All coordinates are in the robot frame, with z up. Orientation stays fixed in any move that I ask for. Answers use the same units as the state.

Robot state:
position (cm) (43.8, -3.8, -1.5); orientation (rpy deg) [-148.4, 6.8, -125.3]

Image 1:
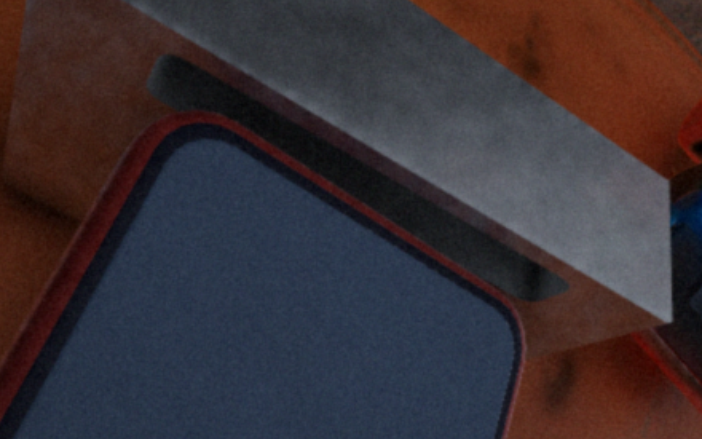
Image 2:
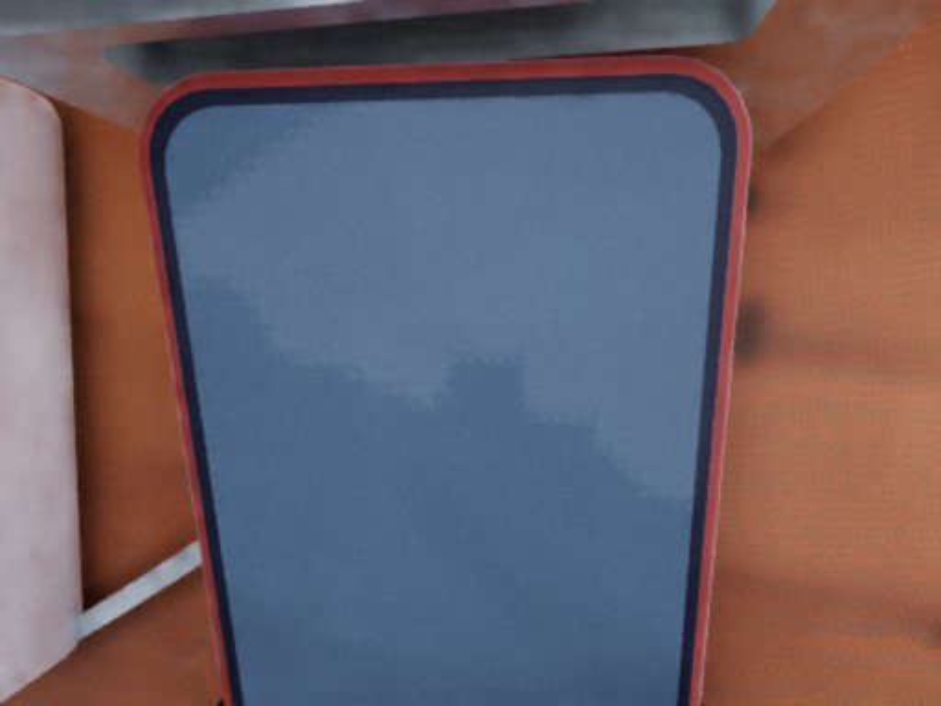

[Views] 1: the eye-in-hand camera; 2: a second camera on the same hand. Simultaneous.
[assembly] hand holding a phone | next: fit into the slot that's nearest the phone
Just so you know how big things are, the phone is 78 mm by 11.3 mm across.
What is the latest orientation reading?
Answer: [-148.4, 6.8, -125.3]
